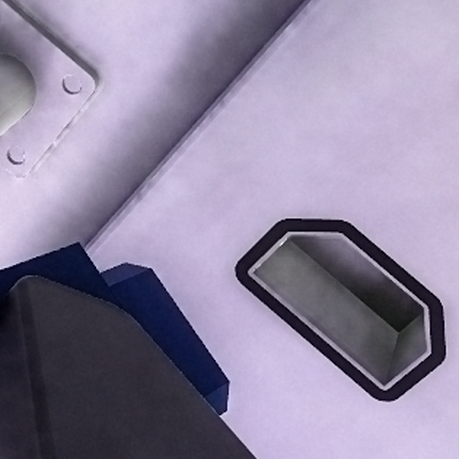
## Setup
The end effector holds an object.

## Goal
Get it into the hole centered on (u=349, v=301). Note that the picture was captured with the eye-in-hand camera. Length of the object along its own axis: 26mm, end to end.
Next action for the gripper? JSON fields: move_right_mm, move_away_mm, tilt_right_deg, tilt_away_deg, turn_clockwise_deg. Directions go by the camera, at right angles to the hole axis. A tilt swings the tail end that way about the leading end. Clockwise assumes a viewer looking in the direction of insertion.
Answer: {"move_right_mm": 14.6, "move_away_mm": -0.4, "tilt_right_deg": 17, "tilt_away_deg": 6, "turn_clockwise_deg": 0}
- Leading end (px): (162, 345)
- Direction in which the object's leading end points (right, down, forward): [0.60, -0.15, 0.79]
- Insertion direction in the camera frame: [0.39, -0.37, 0.84]
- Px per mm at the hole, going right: 9.7
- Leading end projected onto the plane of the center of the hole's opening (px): (222, 244)
